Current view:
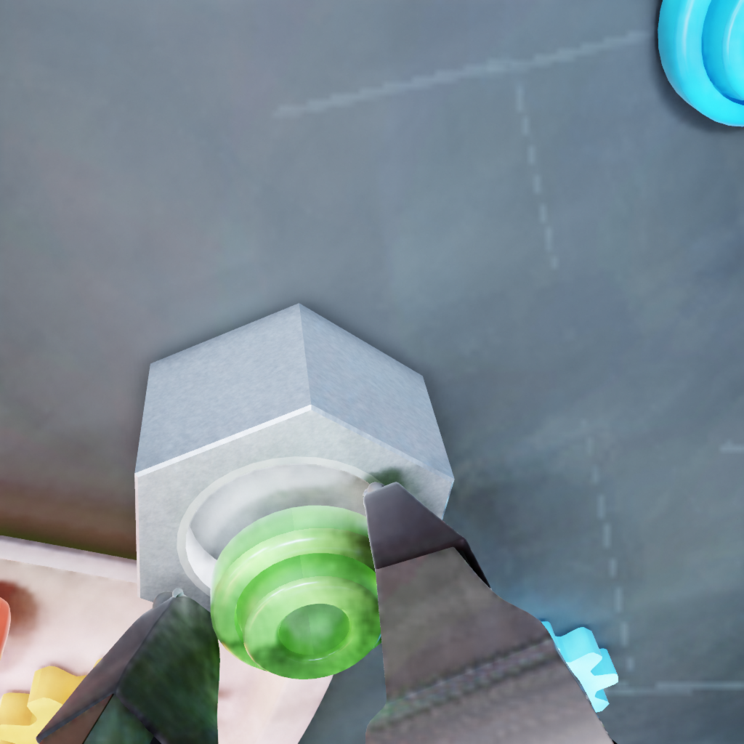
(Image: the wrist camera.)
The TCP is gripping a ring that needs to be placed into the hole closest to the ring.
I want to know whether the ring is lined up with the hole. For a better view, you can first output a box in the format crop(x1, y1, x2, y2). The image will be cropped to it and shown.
crop(130, 334, 540, 744)
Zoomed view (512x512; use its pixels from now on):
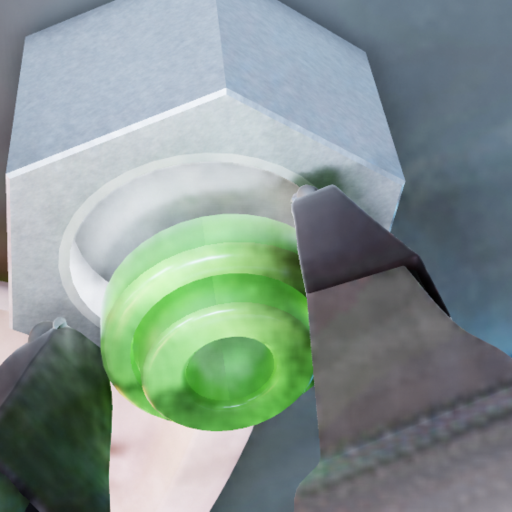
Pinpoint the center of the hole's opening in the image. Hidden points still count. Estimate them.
(202, 259)
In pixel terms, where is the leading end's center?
(220, 303)
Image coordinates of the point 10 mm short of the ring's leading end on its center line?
(227, 356)
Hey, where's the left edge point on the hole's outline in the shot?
(67, 273)
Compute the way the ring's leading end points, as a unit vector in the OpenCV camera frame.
[-0.18, -0.50, 0.85]
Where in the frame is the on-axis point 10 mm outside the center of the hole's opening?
(206, 314)
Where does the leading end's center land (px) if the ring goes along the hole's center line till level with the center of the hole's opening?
(217, 276)
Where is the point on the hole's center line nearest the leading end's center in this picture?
(204, 287)
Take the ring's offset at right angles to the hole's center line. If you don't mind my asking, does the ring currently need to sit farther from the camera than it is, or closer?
closer
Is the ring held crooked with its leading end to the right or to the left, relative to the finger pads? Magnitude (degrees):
4 degrees left
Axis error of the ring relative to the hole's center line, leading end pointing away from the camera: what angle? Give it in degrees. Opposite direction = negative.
6
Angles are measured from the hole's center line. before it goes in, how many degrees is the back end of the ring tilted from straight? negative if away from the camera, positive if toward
+6°
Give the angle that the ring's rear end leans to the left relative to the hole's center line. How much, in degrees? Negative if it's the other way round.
-2
